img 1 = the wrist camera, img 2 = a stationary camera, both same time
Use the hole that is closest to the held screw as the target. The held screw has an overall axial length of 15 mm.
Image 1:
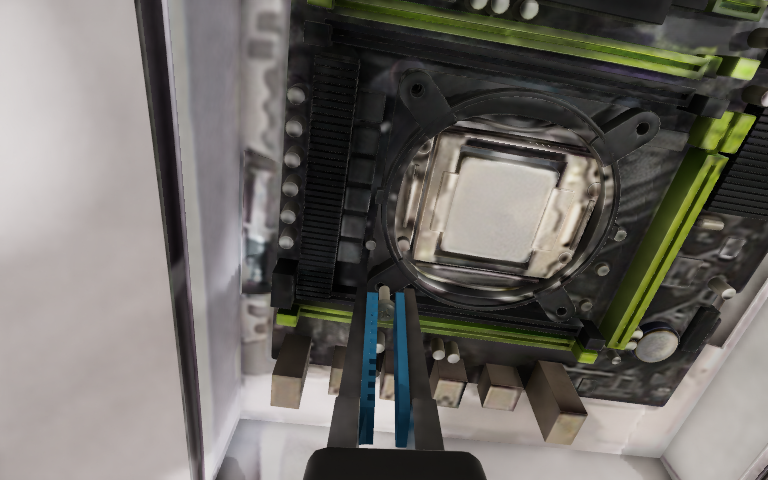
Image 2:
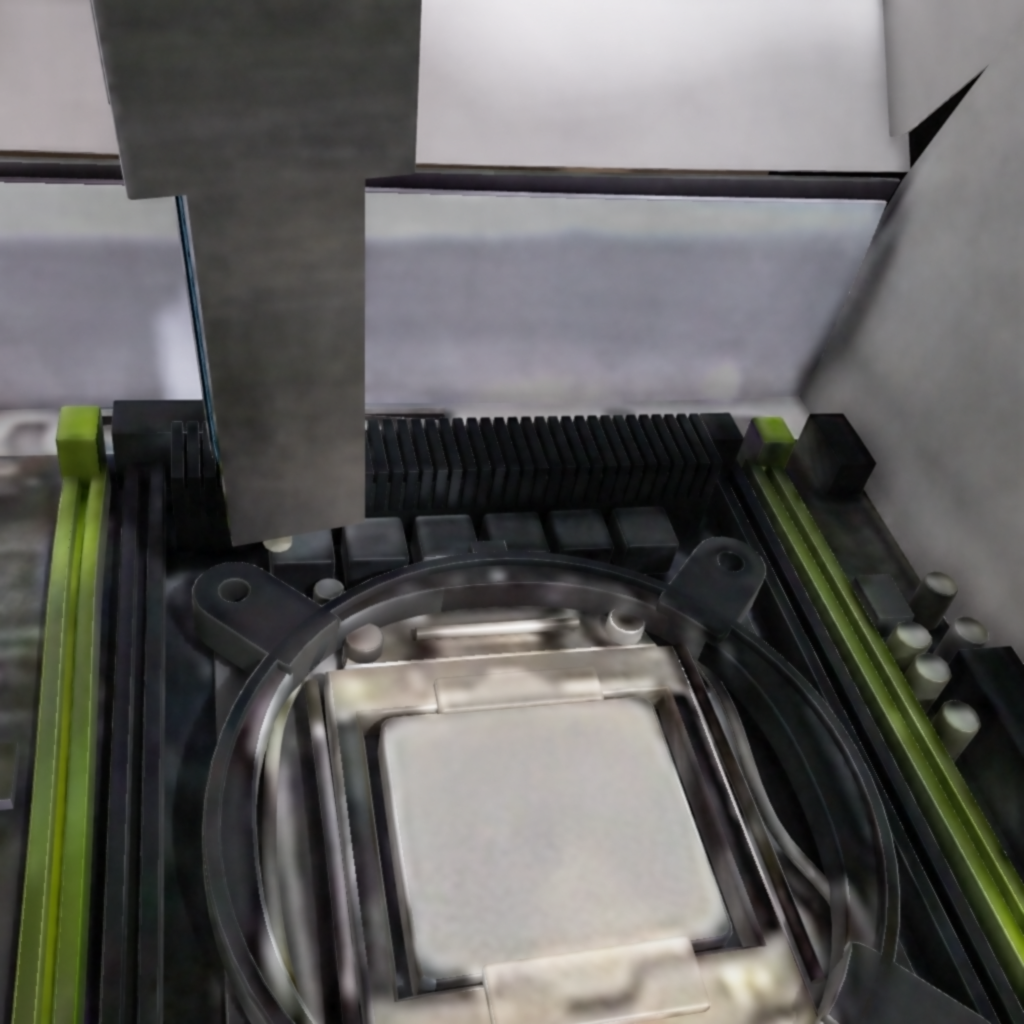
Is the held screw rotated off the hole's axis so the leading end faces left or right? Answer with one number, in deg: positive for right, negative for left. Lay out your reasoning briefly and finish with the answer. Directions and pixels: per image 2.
Leading end at (277, 543)
10 mm back along its center line: (278, 492)
If it were straight, that would be at (278, 491)
The difference has a component of 0.1 px left
At about 7.64 px/mm, that's 0.1 / 7.64 = 0.0 mm
Its back end leans asin(0.0 / 10) = 0° that way
Answer: 0
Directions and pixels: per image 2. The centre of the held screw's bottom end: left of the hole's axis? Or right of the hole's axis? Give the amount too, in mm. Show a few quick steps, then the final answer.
Leading end at (277, 543), hole at (234, 590)
Gap along the axis ≈ 10.0 mm
Pushed straight in, it lands at (276, 591)
Its miss has a component of 42.5 px right
Scale that way ≈ 7.05 px/mm
Offset = 42.5 / 7.05 = 6.0 mm
Answer: 6.0 mm right
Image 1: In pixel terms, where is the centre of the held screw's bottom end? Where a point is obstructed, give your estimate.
(384, 289)
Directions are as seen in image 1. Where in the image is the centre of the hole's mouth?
(380, 287)
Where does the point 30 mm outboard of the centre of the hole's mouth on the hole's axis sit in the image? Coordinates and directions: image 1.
(379, 334)
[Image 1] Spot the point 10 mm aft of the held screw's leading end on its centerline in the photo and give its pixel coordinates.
(384, 304)
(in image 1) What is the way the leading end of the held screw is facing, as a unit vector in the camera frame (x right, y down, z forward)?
[-0.01, -0.46, 0.89]
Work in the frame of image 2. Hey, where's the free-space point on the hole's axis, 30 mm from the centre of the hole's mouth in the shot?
(231, 431)
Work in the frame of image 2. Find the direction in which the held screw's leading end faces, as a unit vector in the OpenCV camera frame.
[-0.16, 0.71, 0.69]
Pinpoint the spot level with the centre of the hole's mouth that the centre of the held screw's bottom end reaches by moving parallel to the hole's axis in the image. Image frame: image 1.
(384, 275)
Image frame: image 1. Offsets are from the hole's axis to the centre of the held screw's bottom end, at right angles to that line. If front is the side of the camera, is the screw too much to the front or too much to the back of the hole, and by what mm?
Too much to the front, 5.8 mm.
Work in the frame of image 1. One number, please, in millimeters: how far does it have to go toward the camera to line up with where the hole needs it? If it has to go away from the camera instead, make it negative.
-5.8 mm
